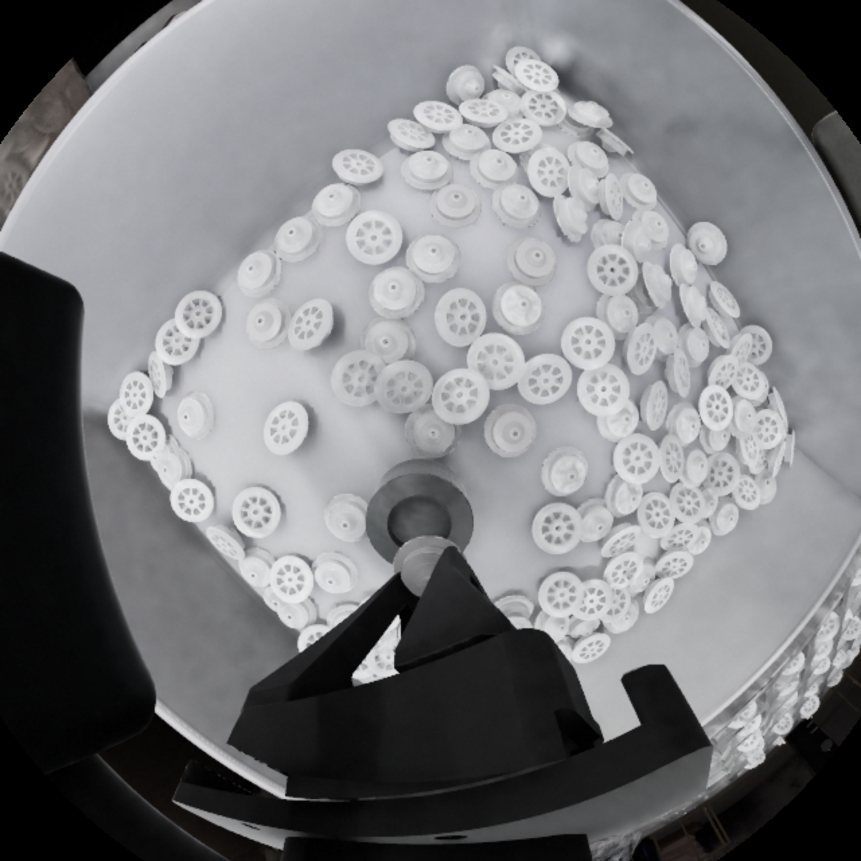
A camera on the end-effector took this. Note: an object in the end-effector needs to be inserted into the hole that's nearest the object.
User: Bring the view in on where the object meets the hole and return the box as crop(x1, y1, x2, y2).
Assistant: crop(350, 440, 530, 620)
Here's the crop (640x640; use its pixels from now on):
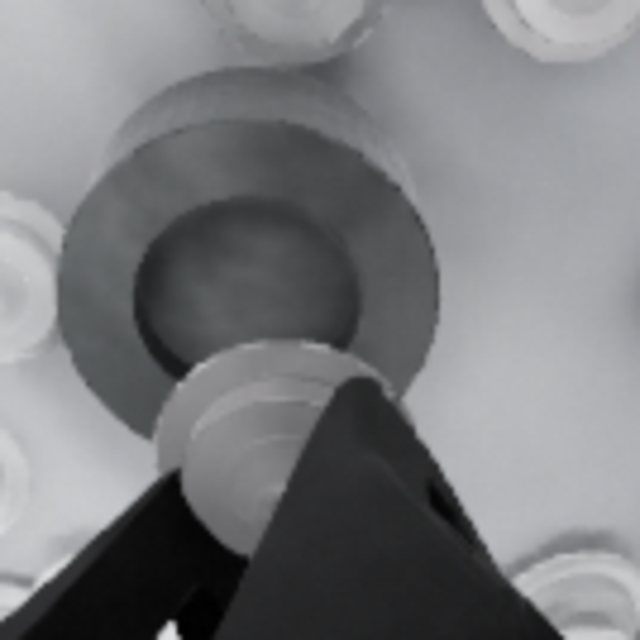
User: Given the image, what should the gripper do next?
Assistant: Swing the object's tail end 2.8 degrees to the right and 2.3 degrees toward the viewer, pivoting on its leading end. Shift the object 5 mm to the left and 4 mm toward the viewer. Then push it straight in.
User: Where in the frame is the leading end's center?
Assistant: [286, 448]
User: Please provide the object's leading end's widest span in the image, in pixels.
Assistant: 262 px
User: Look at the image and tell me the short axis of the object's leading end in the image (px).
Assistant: 215 px
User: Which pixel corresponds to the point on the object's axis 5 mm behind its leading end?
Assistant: [284, 473]
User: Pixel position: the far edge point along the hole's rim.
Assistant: [245, 404]
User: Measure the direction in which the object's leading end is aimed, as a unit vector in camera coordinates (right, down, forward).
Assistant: [0.04, -0.19, 0.98]
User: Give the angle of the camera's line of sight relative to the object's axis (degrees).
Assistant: 32.6 degrees
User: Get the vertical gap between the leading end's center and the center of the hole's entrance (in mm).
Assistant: 30 mm
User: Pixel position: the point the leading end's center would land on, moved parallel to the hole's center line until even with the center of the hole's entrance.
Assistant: [284, 333]
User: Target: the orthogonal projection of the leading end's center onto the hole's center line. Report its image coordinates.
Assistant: [240, 416]
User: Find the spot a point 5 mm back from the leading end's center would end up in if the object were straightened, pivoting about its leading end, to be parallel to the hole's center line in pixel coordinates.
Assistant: [286, 472]
